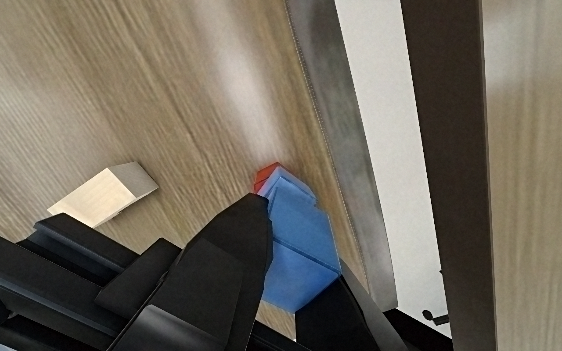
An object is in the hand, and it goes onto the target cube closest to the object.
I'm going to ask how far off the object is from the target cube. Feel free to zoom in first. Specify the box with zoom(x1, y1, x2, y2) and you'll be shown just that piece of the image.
zoom(200, 140, 360, 300)
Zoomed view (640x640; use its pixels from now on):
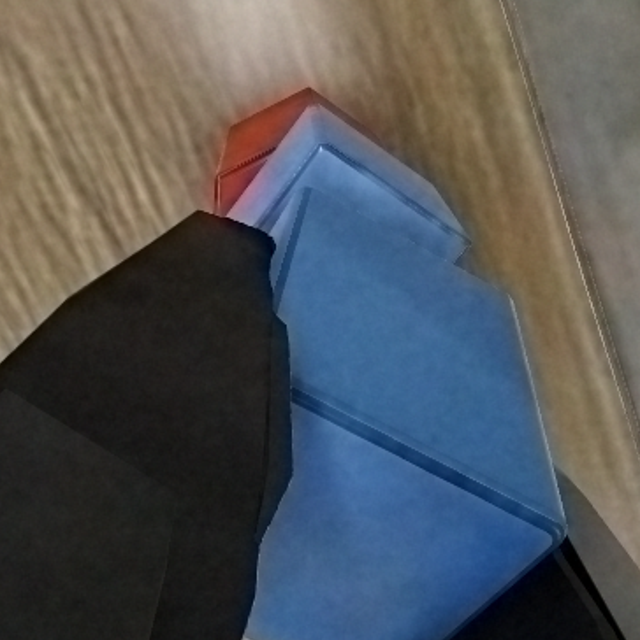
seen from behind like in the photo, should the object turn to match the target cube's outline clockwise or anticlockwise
clockwise
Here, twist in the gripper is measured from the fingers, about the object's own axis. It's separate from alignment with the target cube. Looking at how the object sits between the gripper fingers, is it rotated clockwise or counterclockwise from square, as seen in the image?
Counterclockwise
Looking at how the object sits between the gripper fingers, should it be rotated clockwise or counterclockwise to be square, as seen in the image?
Clockwise
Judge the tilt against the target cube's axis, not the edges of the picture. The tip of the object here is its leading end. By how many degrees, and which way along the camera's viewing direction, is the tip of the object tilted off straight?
7° toward the camera
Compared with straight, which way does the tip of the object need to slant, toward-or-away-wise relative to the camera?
Away from the camera
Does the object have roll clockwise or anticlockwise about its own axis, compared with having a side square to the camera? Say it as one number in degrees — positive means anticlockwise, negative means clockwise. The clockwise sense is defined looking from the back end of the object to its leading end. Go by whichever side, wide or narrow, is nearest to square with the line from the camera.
-25
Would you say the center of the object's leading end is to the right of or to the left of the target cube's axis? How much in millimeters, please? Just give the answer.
Left, 0.1 mm
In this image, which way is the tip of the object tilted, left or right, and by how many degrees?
Right, 12 degrees
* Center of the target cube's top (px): (337,271)
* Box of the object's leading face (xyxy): [194, 180, 520, 451]
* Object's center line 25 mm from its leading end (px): (327,509)
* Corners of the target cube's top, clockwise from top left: (321,135), (476,244), (352,393), (198,298)
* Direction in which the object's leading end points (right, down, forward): [0.11, -0.39, 0.91]
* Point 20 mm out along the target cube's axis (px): (353,345)
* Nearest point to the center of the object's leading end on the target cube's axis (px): (349,325)
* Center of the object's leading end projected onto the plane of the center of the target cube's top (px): (337,273)
